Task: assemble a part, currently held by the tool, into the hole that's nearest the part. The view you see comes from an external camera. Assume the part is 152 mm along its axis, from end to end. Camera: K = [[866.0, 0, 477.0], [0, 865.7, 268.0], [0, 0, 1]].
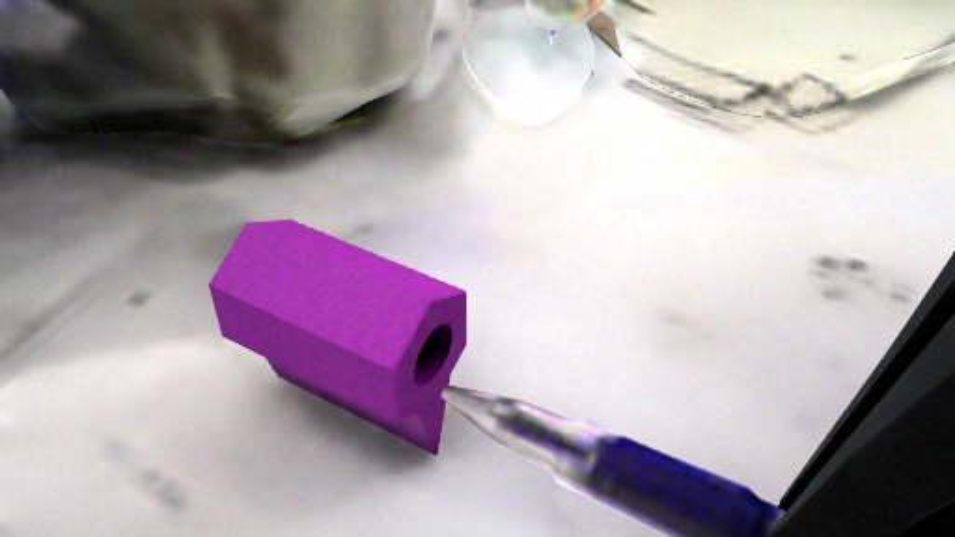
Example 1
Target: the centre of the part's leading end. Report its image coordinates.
[445, 391]

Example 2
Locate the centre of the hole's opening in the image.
[433, 356]

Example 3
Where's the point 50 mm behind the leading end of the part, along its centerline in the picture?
[705, 511]

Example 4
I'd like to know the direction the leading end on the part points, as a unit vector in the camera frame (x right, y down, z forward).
[-0.85, -0.33, 0.41]

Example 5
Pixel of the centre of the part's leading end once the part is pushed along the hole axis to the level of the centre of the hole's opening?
[419, 379]

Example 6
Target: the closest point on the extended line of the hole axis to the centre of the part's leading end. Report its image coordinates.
[459, 367]

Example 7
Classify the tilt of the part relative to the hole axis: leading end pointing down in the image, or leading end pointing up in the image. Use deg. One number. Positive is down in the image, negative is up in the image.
0

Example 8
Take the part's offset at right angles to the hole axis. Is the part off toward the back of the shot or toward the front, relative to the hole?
Toward the front

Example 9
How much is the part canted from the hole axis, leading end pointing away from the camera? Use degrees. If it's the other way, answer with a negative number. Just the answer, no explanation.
1
